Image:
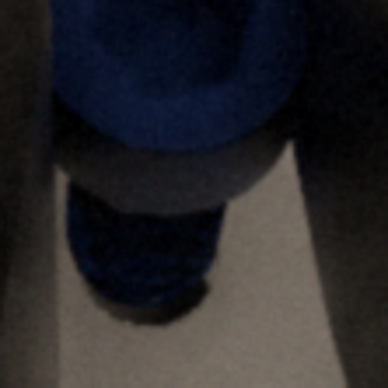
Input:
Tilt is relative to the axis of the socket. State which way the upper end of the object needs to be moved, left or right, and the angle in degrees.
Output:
Left, 3 degrees
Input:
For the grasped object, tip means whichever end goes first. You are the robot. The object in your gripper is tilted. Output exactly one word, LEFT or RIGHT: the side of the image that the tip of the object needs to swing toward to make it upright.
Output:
RIGHT
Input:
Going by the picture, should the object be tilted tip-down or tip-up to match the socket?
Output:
tip-up
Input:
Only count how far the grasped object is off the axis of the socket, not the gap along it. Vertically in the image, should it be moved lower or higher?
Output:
Higher
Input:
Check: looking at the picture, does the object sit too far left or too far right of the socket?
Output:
Too far left
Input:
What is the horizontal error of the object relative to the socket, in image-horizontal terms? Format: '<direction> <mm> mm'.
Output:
left 0.6 mm
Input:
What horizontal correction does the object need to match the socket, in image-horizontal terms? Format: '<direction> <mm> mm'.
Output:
right 0.6 mm
